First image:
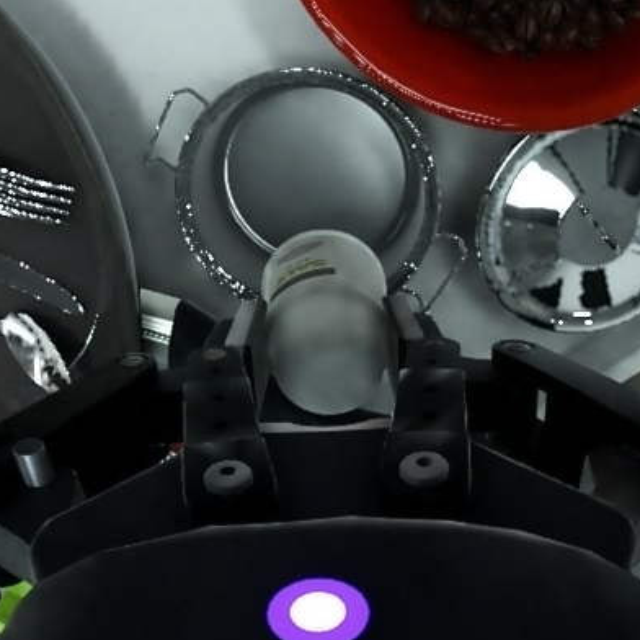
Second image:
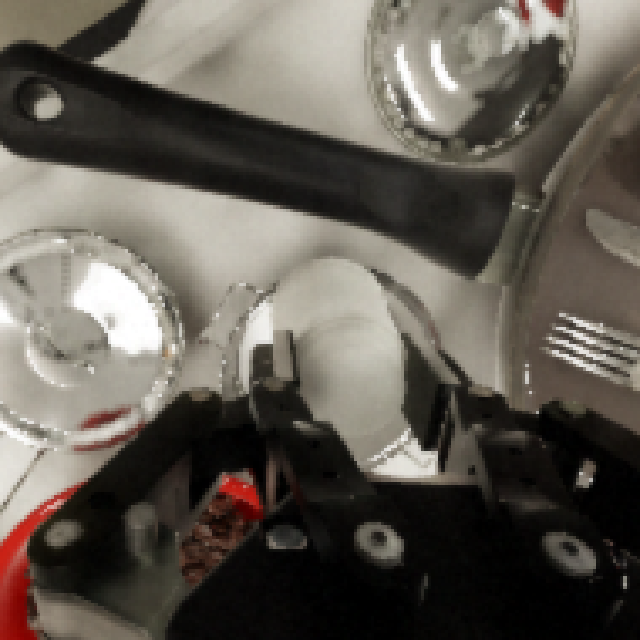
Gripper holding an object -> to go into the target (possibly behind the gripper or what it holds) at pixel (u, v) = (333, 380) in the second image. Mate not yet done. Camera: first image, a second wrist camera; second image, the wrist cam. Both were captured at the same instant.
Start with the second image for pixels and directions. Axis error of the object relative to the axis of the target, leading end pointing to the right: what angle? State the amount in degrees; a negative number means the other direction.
8.2
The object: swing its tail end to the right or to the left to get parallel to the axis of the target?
right
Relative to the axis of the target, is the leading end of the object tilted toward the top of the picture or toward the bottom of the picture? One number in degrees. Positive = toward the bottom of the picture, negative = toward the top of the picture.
-9.7
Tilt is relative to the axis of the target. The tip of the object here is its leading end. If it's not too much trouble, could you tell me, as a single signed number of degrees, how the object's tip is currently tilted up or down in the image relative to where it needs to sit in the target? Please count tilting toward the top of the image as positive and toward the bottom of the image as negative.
+9.7°
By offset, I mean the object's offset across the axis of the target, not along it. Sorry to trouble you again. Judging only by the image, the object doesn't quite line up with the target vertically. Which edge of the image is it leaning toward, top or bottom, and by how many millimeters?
Top, 31.1 mm
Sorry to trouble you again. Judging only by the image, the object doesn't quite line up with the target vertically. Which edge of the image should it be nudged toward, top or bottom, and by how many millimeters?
Bottom, 31.1 mm
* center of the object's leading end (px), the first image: [323, 288]
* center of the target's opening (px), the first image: [303, 204]
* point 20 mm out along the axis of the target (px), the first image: [294, 225]
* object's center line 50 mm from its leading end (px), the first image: [327, 343]
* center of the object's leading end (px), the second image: [326, 313]
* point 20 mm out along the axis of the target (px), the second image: [348, 396]
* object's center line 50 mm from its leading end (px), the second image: [345, 368]
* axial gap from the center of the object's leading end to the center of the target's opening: 6.6 mm
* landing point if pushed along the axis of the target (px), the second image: [322, 310]
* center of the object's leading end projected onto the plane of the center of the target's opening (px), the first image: [325, 280]
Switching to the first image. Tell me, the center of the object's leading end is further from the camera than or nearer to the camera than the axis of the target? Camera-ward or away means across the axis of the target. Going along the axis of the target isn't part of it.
further
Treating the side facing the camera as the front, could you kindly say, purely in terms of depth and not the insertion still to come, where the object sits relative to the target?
Behind it
